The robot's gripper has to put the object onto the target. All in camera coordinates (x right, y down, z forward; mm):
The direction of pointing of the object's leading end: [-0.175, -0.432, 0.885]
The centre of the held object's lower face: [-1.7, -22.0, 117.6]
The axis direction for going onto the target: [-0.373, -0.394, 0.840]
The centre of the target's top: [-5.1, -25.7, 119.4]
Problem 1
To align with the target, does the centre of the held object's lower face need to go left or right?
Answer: Left
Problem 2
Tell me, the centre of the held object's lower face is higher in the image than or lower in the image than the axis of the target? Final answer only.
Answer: Lower
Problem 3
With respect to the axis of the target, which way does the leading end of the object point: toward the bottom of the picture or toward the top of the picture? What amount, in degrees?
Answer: Up, 1 degree
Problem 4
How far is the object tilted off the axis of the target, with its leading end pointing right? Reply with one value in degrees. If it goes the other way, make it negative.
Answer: 12
